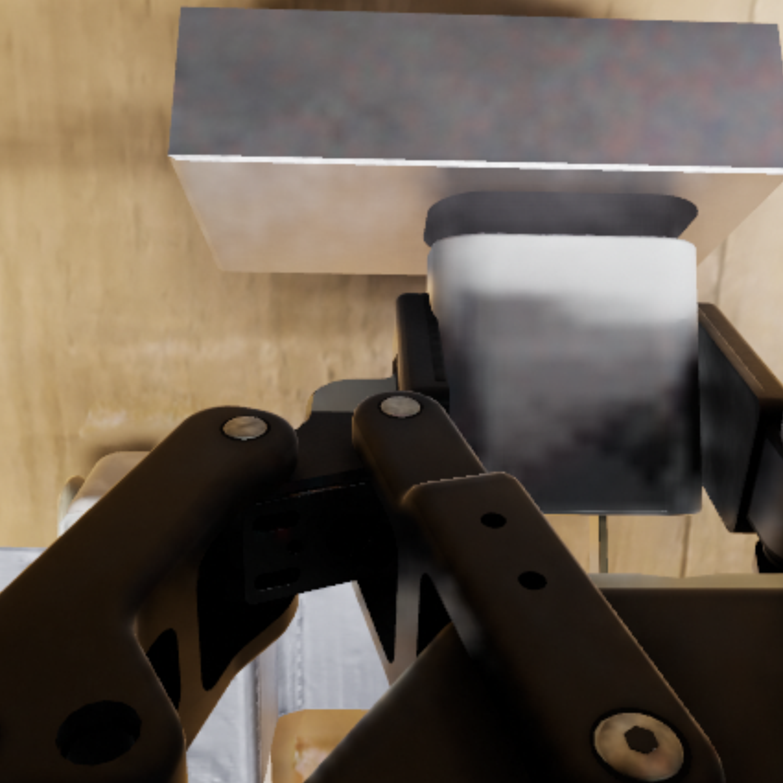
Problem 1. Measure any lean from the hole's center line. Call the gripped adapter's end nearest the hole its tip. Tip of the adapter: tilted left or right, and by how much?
Right by 2°

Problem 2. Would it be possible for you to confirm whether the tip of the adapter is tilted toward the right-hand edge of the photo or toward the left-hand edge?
It is tilted toward the right-hand edge.

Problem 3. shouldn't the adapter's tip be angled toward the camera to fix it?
no

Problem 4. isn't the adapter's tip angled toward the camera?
yes

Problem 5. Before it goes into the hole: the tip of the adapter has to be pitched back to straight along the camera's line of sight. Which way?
Away from the lens
